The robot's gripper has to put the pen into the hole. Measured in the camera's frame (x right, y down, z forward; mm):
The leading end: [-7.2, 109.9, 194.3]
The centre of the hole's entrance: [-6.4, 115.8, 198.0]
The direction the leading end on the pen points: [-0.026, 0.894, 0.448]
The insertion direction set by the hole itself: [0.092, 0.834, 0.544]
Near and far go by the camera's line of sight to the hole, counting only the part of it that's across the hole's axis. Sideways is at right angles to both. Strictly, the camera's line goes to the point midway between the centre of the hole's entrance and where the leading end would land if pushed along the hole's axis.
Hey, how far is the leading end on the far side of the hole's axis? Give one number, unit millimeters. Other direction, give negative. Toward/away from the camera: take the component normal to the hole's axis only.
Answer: 0
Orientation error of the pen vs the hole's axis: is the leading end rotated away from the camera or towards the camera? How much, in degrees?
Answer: towards, 5°
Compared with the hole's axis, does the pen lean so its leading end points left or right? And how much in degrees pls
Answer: left, 8°
